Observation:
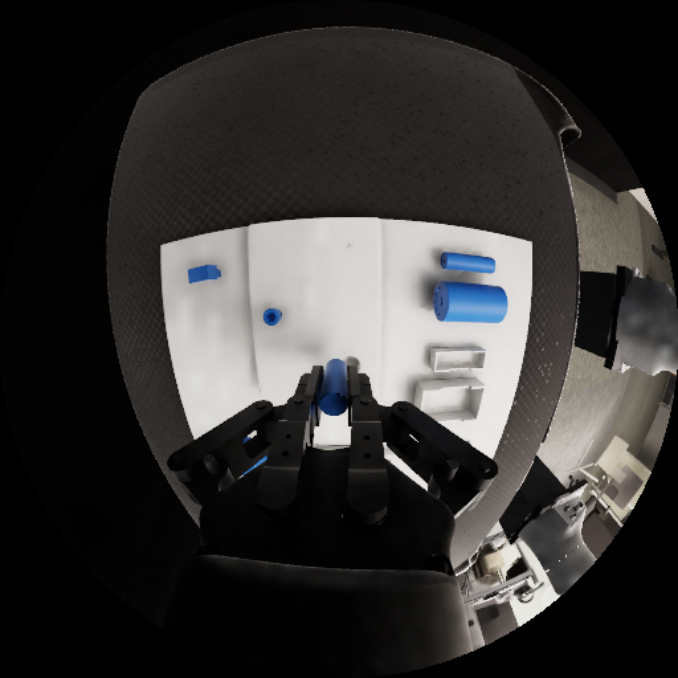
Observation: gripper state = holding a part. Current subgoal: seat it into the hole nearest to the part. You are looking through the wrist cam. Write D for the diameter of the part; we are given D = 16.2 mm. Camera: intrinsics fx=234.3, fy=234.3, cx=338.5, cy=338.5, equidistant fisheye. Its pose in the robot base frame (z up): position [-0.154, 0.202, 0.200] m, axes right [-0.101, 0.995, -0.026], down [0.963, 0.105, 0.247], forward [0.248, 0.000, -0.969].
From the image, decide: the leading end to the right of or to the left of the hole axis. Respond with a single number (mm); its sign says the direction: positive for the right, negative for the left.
-11
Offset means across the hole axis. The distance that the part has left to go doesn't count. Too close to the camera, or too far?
Too close.
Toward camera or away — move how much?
5 mm away from the camera.
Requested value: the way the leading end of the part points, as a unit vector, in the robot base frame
[-0.06, -0.01, -1.00]
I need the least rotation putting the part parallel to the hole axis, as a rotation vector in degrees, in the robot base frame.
[1, -3, 0]
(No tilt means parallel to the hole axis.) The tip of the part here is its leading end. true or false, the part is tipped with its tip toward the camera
true
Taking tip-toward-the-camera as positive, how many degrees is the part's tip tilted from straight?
3 degrees
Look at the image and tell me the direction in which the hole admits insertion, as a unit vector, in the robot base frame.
[0.00, 0.00, -1.00]
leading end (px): (336, 368)
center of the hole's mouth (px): (350, 366)
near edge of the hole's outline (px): (350, 356)
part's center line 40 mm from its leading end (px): (334, 396)
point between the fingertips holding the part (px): (335, 383)
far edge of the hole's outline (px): (349, 375)
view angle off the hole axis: 21 degrees
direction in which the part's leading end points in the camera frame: [0.02, -0.30, 0.95]
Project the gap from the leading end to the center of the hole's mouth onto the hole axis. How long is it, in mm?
Can't tell exactly at this size: probably 4 to 24 mm. A closer look would help.
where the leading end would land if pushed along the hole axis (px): (337, 360)
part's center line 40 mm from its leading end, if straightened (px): (333, 393)
